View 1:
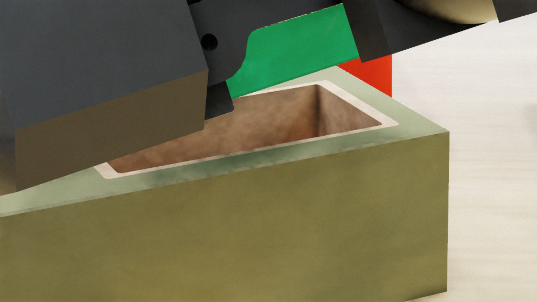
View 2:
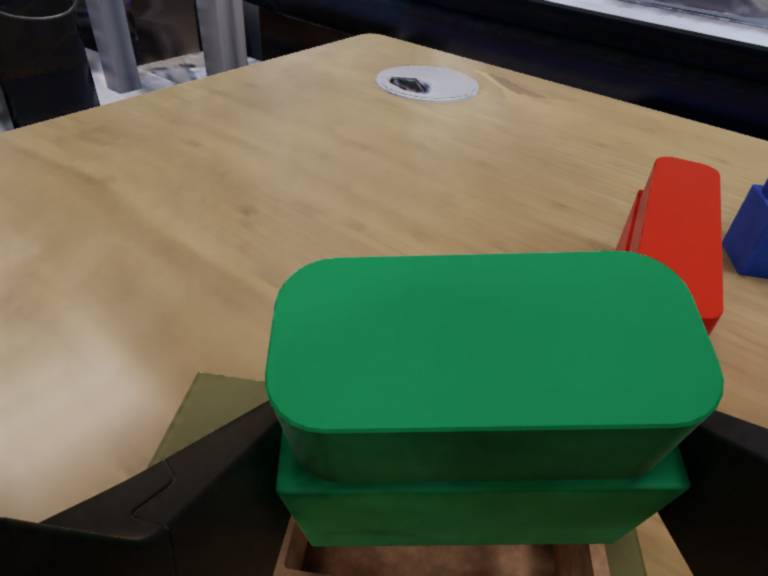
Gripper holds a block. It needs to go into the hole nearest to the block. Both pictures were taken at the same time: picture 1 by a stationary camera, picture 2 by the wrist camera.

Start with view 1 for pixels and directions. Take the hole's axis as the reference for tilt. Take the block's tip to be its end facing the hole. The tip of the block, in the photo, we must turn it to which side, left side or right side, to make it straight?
right
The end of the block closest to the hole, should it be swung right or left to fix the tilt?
It should be swung right.
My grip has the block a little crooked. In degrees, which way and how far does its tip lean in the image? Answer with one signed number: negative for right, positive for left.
3°
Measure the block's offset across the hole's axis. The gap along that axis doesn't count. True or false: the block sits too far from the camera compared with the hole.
True
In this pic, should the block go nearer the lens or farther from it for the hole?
Nearer
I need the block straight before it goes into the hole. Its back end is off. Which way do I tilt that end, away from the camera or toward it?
Away from the camera.
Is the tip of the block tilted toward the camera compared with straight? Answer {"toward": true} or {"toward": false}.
{"toward": false}
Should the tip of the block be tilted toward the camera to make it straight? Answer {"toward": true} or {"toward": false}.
{"toward": true}
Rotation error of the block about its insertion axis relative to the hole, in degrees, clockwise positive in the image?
-8
